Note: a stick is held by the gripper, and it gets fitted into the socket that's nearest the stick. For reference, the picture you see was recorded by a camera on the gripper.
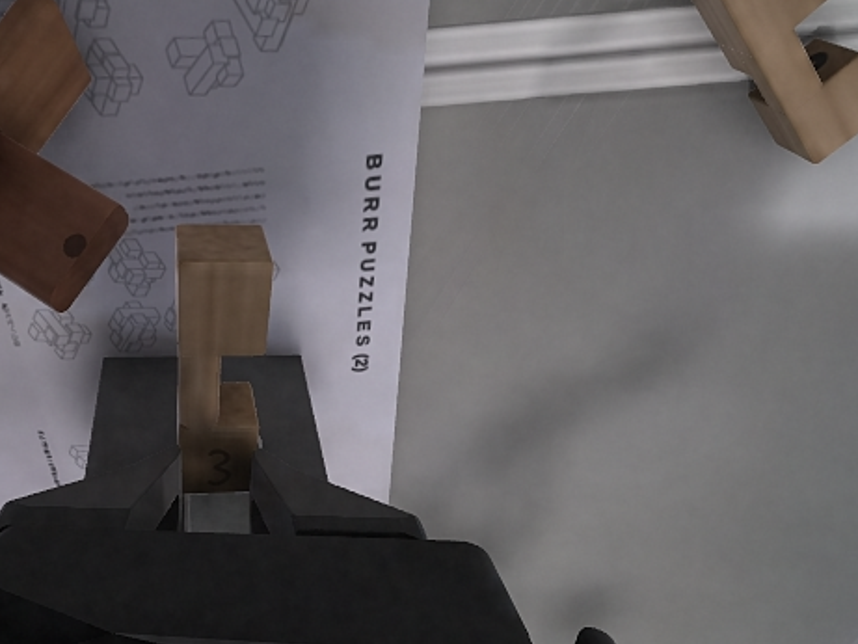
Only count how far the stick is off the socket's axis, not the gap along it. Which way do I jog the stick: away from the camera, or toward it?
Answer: toward

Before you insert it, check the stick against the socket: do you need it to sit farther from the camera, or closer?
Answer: Closer

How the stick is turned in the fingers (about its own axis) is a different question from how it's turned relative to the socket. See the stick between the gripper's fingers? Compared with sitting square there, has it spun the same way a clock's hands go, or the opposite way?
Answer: It has spun the opposite way to a clock's hands, by 5.9°.

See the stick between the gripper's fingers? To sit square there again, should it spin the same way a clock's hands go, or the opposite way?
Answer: It should spin the same way as a clock's hands, by 5.9°.

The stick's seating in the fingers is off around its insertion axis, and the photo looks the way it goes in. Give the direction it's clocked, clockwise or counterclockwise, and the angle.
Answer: counterclockwise, 5.9°

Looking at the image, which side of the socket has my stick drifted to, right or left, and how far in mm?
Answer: Left, 4 mm

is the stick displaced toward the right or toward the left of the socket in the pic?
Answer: toward the left

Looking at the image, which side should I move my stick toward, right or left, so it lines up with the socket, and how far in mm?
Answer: Right, 4 mm
